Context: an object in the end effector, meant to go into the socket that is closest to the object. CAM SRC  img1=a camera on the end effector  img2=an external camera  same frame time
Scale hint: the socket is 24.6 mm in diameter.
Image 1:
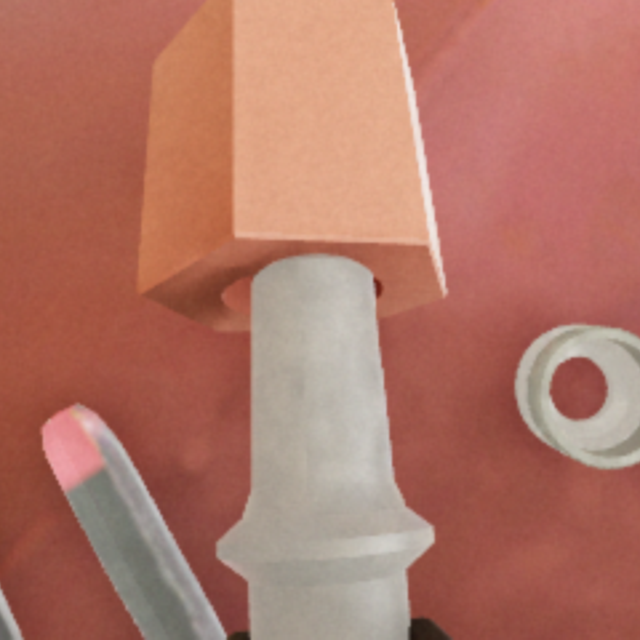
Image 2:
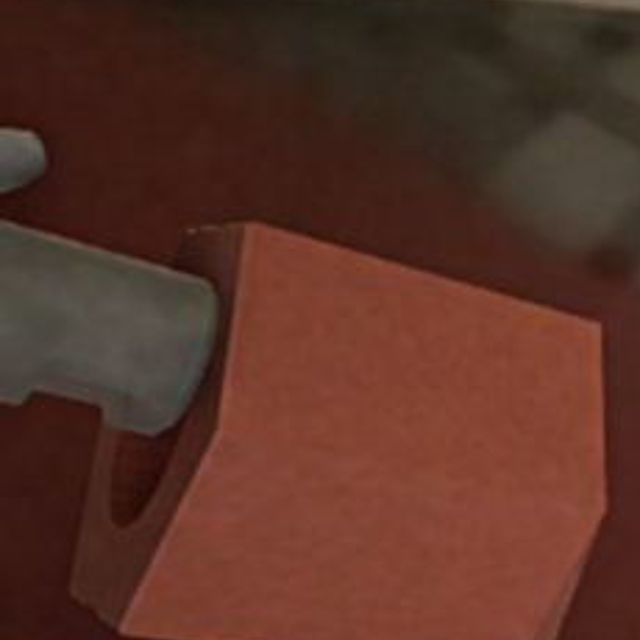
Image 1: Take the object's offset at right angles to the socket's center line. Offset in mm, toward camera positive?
11 mm
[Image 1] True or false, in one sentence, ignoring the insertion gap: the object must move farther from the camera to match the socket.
True, it must move farther from the camera.
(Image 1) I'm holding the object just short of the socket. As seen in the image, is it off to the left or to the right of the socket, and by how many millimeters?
To the right, 1 mm
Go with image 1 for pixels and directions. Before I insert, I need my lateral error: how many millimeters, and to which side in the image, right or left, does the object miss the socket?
1 mm, right
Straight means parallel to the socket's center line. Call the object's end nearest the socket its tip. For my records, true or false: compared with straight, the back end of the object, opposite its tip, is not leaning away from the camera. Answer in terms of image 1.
True
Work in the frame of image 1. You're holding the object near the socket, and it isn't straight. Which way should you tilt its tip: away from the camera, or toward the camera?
toward
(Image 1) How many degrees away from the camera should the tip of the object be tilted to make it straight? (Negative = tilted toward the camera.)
-2°
